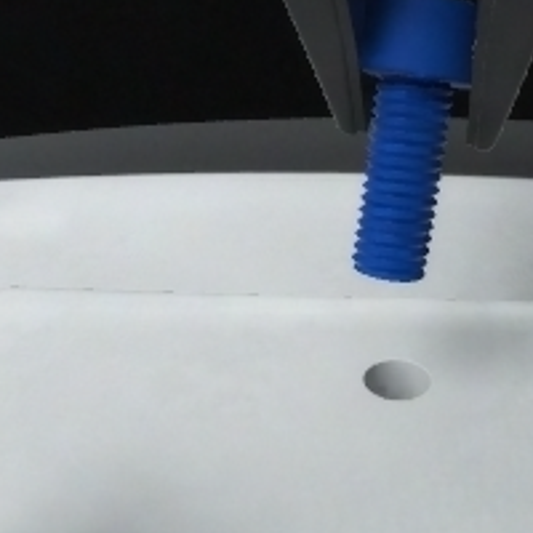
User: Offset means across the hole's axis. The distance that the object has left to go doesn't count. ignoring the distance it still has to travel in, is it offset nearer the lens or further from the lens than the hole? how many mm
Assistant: nearer the lens, 8.5 mm
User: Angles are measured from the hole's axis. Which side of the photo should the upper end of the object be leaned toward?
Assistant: The left.
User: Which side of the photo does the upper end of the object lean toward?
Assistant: The right.
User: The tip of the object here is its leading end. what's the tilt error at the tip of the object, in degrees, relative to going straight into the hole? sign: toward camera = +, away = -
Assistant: +11.9°
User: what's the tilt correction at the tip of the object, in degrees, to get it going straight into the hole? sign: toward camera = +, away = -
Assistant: -11.9°
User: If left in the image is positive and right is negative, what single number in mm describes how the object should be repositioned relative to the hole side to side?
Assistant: -1.9 mm
